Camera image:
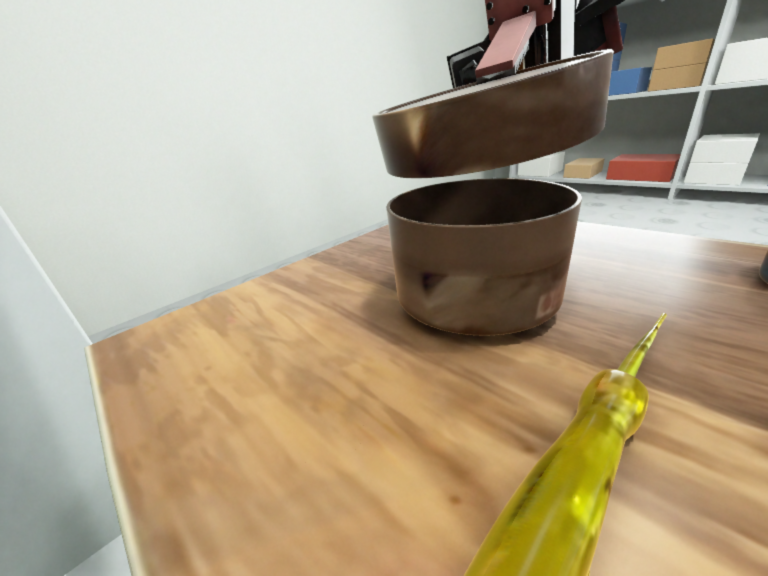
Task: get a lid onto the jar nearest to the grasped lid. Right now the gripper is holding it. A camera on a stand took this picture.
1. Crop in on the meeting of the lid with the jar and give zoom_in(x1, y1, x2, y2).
zoom_in(290, 0, 730, 440)
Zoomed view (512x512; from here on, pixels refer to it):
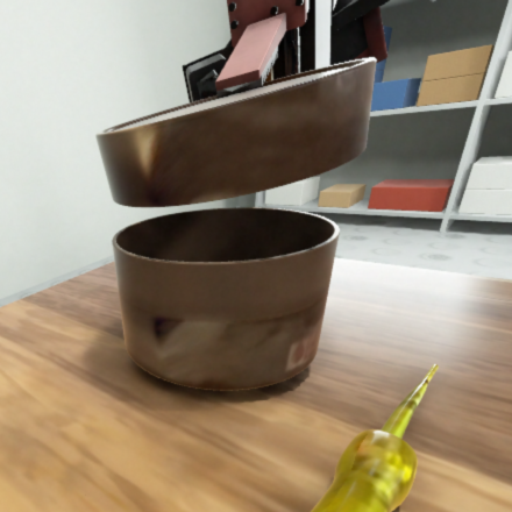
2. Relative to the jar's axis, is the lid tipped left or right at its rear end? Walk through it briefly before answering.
Bottom at [225, 169]
20 mm back along its center line: [221, 115]
If it were straight, that would be at [227, 113]
The difference has a component of 6.5 px left
At about 2.69 px/mm, that's 6.5 / 2.69 = 2.4 mm
Its rear end leans asin(2.4 / 20) = 7° that way, so its bottom points right
Answer: Left
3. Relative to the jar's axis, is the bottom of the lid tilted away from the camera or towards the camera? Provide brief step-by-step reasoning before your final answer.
If it were straight, the lid would be seen about 84° from end-on
It's seen about 80° from end-on
Its rear end leans 84 - 80 = 4° towards the camera, so its bottom points away from the camera
Answer: Away
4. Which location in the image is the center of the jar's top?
[217, 229]
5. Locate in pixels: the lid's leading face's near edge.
[227, 198]
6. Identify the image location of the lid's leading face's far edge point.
[224, 151]
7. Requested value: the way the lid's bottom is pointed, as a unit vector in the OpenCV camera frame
[0.24, 0.83, 0.49]
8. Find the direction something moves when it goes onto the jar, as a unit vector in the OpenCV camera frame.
[0.11, 0.88, 0.47]
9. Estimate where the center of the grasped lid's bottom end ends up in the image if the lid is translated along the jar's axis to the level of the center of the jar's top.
[223, 230]
